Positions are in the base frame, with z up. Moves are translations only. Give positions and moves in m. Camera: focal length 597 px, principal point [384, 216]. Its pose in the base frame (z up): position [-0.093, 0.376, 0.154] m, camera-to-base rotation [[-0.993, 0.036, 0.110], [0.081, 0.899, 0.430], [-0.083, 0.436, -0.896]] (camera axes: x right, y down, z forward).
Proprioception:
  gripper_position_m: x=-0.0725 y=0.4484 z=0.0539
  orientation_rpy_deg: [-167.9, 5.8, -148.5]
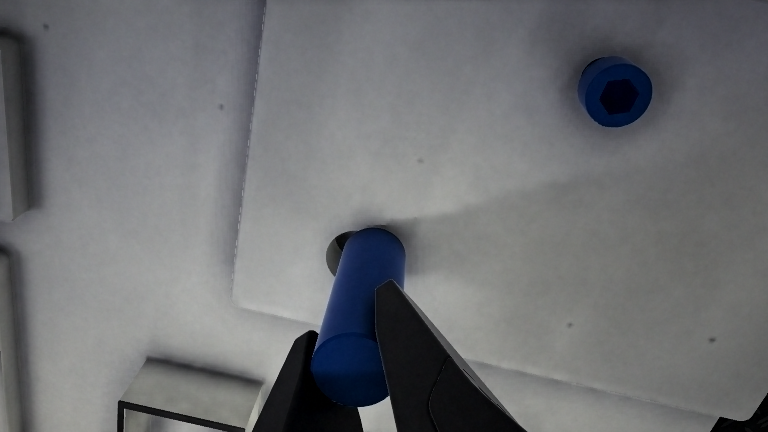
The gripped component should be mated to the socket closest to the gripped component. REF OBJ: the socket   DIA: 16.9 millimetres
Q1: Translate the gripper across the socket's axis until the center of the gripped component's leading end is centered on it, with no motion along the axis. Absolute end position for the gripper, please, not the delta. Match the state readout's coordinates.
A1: x=-0.0678 y=0.4504 z=0.0539
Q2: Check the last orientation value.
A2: [-167.9, 5.8, -148.5]
